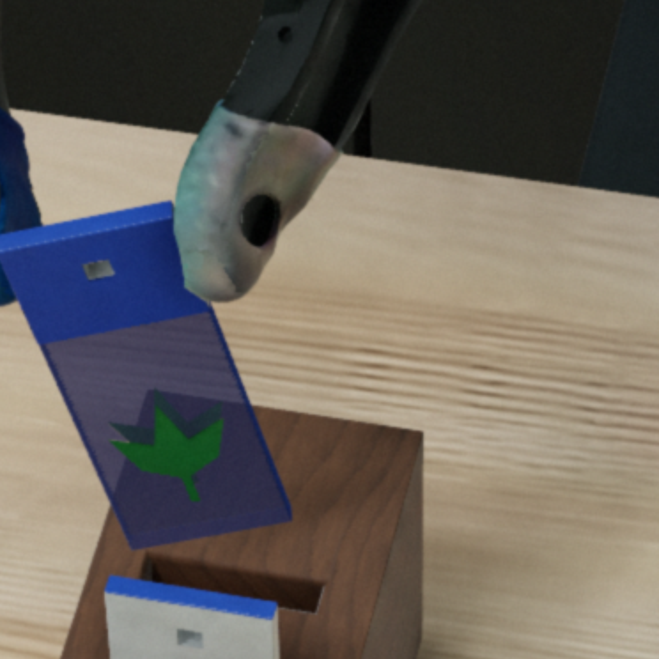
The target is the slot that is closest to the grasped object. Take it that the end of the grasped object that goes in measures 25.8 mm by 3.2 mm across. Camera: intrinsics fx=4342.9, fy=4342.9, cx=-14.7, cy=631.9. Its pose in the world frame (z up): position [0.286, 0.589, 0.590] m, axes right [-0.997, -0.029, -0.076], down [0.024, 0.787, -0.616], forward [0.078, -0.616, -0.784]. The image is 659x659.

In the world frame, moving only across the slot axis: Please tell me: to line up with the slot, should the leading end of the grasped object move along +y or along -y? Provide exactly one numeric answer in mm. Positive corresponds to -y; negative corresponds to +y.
0.0

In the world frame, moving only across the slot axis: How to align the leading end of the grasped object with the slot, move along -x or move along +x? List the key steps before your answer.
Move right ≈ 2.9 mm, along [-1.00, -0.04, 0.00]
Move farther from the camera ≈ -0.1 mm, along [0.04, -1.00, 0.00]
x: 2.9 × -1.0 + -0.1 × 0.04 = -2.9 mm
So: -x

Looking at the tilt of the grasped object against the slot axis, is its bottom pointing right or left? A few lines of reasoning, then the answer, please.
Bottom at (211, 528)
50 mm back along its center line: (129, 335)
If it were straight, that would be at (198, 311)
The difference has a component of 70.6 px left
At about 6.83 px/mm, that's 70.6 / 6.83 = 10.3 mm
Its tail end leans asin(10.3 / 50) = 12° that way, so its bottom points right
So: right

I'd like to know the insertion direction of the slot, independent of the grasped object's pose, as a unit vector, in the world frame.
[0.00, 0.00, -1.00]

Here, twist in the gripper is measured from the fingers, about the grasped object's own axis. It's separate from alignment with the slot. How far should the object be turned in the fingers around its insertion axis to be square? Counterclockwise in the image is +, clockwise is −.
-15°

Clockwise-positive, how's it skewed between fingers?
-15°

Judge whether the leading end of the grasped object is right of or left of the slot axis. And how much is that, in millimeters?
left, 2.9 mm

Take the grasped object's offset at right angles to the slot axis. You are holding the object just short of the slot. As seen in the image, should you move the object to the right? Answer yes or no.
Yes

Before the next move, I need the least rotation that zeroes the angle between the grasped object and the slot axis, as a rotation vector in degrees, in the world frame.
[4, -12, 0]

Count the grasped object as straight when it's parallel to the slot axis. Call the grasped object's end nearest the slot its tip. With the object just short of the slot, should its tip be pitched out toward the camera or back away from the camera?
Out toward the camera

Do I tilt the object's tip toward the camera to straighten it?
Yes.

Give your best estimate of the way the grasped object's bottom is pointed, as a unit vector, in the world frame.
[-0.20, -0.06, -0.98]

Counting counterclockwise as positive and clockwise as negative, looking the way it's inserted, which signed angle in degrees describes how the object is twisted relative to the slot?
16°

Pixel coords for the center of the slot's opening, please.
(232, 582)

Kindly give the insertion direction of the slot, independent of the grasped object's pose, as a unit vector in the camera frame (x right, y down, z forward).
[0.08, 0.62, 0.78]

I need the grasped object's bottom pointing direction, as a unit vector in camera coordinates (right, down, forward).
[0.28, 0.55, 0.79]

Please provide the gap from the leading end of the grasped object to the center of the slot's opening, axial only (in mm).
13.4 mm

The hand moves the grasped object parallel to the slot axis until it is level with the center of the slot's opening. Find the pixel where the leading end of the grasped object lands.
(214, 582)
